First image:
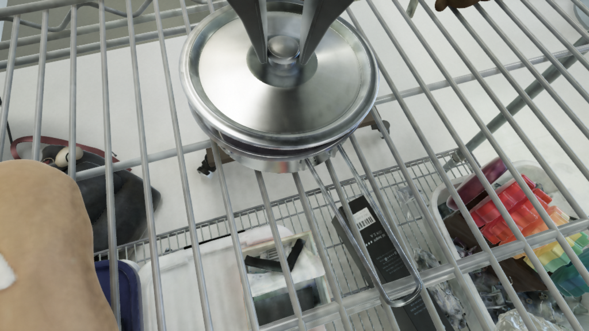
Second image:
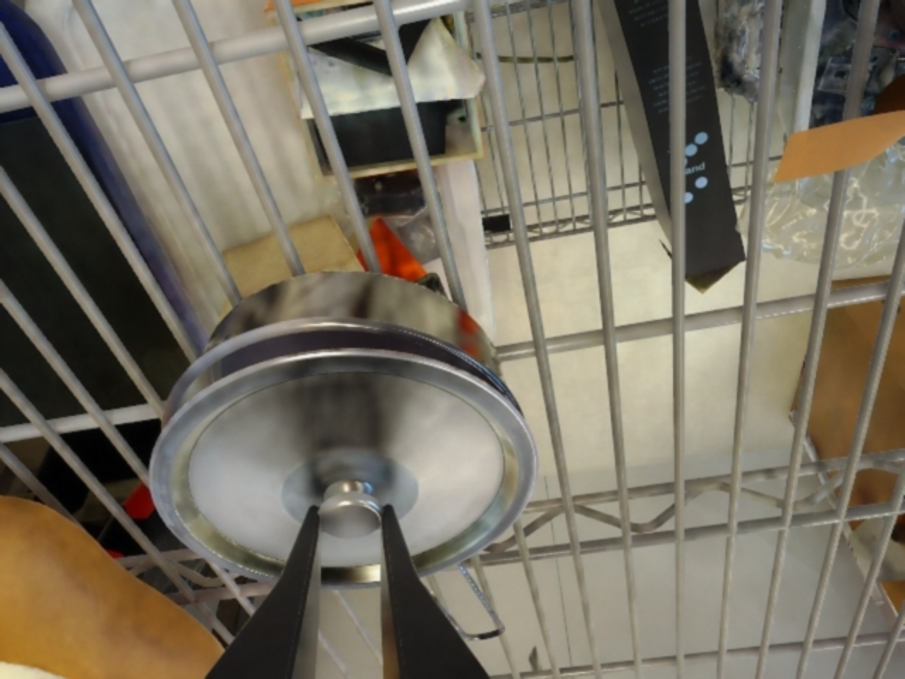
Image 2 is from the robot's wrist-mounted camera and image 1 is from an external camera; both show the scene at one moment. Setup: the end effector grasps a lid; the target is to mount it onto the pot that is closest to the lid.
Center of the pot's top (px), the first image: (280, 77)
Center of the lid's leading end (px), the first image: (281, 67)
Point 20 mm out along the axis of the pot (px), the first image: (278, 47)
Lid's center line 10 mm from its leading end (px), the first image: (283, 51)
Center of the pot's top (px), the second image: (348, 459)
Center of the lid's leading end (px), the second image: (350, 480)
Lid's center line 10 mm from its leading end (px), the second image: (350, 511)
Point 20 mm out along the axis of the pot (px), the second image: (342, 522)
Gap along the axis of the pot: 7.0 mm
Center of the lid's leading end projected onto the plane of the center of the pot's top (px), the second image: (352, 459)
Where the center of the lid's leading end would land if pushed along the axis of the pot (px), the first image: (282, 76)

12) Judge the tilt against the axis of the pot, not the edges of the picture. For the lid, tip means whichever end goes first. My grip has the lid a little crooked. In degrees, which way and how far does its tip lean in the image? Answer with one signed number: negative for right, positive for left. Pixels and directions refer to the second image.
5°

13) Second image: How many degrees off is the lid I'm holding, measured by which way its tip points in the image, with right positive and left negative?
-5°

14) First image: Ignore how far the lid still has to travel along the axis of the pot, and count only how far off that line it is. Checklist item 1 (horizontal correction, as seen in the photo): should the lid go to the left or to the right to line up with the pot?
Left

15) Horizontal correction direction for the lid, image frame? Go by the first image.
left
